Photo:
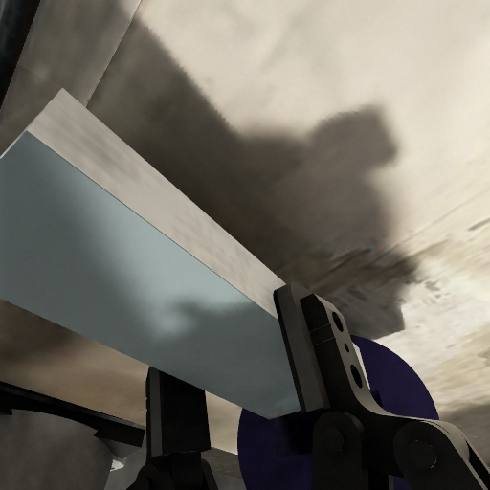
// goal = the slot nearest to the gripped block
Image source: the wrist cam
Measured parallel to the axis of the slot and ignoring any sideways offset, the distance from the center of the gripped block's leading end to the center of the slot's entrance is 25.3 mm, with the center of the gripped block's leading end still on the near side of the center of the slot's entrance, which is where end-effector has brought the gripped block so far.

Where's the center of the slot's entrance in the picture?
x=327, y=423
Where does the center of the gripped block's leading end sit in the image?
x=312, y=384
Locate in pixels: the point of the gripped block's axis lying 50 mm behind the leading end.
x=245, y=342
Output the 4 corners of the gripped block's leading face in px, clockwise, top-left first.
x=266, y=380, x=358, y=347, x=370, y=390, x=269, y=419
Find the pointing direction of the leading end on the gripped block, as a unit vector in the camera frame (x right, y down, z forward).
[0.61, 0.54, 0.57]
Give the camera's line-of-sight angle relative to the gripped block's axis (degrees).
34°
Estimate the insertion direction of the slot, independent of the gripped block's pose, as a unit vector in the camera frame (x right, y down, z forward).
[0.44, 0.67, 0.60]
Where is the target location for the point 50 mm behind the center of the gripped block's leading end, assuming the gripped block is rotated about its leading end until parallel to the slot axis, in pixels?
x=269, y=326
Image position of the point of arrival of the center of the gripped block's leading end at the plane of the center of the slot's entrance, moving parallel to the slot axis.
x=329, y=406
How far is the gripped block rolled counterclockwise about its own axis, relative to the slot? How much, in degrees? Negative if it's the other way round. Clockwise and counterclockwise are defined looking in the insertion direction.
1
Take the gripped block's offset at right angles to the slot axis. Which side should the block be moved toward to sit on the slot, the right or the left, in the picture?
left
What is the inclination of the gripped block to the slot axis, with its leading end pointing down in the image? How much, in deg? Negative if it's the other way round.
-4
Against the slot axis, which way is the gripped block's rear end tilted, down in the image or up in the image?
Down
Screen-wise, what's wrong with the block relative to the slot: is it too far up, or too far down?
It's too far up on the screen.
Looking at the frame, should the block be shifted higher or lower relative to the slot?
Lower
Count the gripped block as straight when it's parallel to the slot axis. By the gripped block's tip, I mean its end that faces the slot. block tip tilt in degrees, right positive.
12
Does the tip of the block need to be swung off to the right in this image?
No.
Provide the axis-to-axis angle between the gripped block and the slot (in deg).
12°
